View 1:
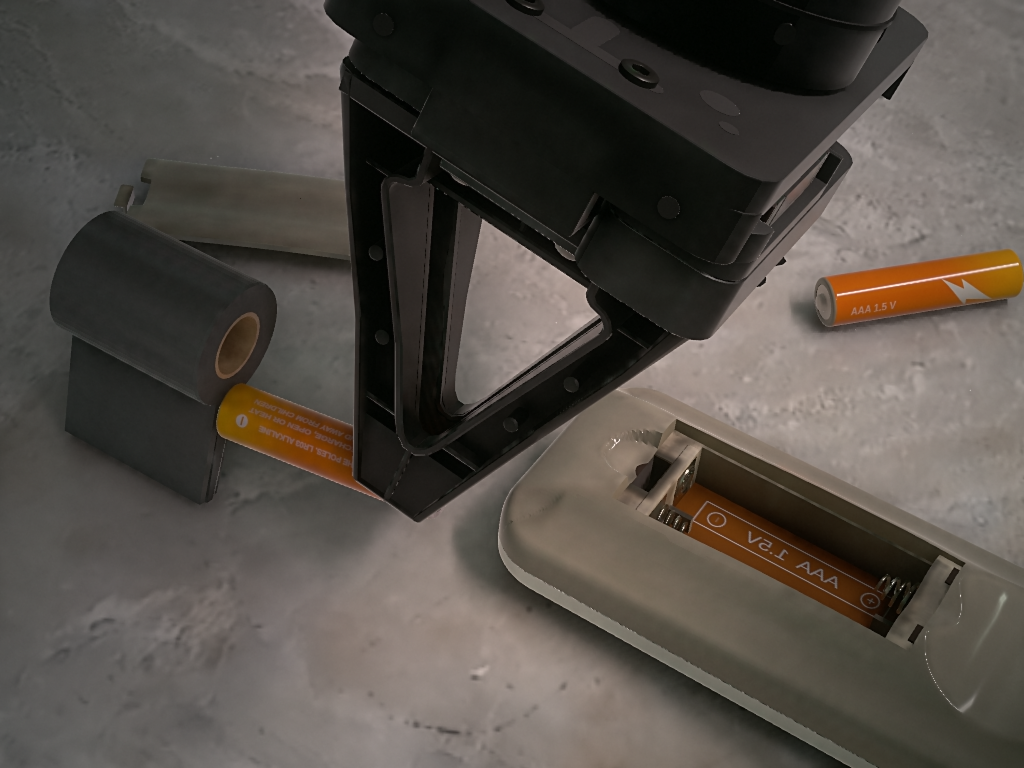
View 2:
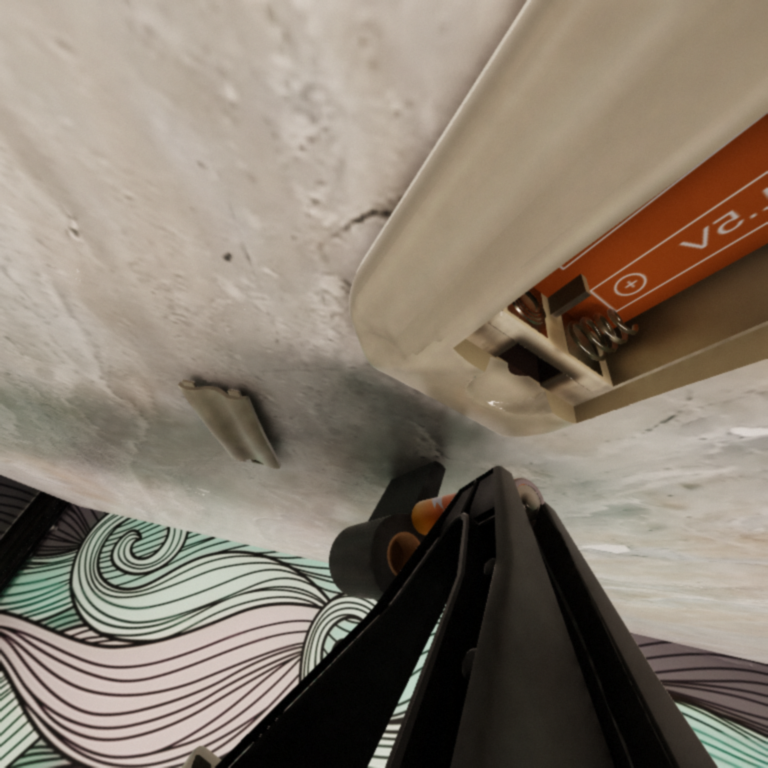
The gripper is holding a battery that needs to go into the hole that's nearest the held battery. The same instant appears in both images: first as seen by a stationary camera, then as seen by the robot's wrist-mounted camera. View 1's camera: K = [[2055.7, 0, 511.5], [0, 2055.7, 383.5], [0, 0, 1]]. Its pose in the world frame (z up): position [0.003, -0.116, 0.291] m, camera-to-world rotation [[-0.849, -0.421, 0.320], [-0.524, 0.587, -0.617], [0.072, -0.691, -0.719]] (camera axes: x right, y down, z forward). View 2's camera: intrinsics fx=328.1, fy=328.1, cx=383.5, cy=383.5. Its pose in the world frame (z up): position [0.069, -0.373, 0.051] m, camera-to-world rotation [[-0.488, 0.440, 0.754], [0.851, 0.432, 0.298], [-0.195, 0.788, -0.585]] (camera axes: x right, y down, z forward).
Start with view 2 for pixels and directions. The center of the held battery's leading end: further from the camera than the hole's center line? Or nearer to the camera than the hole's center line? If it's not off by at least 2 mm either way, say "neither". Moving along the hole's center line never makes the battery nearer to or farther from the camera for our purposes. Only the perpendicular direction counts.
Further

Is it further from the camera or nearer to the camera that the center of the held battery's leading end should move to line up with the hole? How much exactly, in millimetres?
8.5 mm nearer

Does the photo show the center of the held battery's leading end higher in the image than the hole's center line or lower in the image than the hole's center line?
Higher

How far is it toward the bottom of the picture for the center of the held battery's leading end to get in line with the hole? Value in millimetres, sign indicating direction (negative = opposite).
9.5

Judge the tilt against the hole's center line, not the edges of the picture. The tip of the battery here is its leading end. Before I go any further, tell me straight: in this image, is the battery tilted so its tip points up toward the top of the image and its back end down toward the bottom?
Yes

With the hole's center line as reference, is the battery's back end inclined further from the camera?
No

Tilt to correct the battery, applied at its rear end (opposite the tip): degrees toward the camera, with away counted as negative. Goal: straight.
-6°
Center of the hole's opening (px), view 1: (237, 345)
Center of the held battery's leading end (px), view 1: (229, 409)
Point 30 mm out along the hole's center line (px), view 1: (379, 418)
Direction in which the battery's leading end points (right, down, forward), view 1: [-0.89, -0.32, 0.33]
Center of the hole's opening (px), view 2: (405, 555)
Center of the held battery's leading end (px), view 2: (424, 517)
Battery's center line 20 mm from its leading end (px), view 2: (462, 512)
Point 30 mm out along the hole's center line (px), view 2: (476, 549)
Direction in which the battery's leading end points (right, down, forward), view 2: [-0.41, 0.41, 0.82]
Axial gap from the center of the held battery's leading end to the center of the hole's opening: 1.0 mm
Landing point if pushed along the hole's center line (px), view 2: (422, 518)
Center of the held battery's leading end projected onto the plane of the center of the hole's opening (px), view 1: (224, 406)
